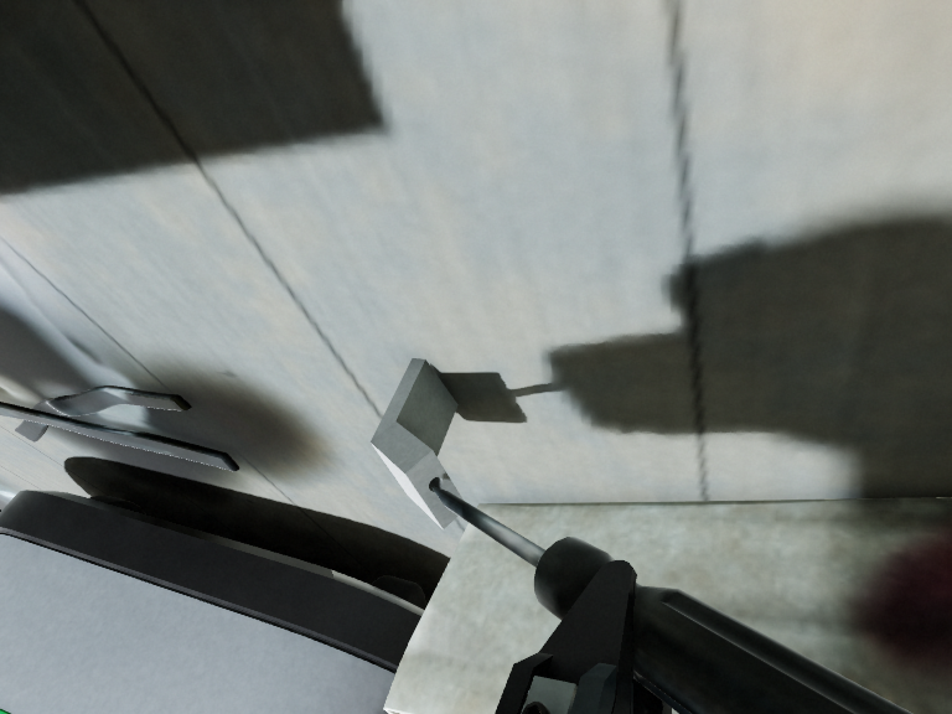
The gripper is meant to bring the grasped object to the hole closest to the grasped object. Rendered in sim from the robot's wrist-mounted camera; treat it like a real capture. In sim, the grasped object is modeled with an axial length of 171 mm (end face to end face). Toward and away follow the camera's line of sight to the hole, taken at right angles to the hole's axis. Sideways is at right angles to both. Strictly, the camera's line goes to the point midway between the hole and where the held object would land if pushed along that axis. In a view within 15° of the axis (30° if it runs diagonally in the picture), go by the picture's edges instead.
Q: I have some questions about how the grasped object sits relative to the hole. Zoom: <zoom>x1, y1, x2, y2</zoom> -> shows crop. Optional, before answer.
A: <zoom>390, 440, 520, 570</zoom>
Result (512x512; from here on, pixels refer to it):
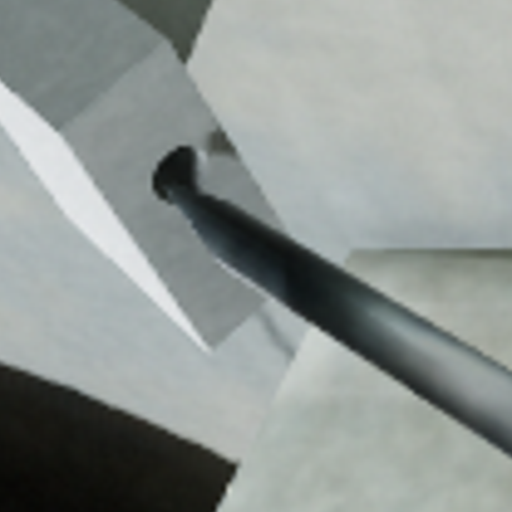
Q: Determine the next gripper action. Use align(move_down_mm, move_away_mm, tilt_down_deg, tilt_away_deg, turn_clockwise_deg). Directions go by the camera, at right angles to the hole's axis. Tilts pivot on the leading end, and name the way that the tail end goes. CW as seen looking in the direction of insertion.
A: align(-2.1, 0.4, 5, 11, 0)
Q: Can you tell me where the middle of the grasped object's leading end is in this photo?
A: (181, 204)
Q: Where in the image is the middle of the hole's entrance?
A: (180, 175)
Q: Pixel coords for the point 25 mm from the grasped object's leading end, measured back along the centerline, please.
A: (299, 279)
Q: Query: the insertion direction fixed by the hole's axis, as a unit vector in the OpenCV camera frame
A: [-0.57, -0.25, 0.78]
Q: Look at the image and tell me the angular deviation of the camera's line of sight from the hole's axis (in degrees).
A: 42
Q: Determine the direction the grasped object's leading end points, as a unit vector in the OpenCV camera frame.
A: [-0.51, -0.07, 0.86]
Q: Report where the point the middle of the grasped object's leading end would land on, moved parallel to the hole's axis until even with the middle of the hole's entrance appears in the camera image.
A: (164, 189)
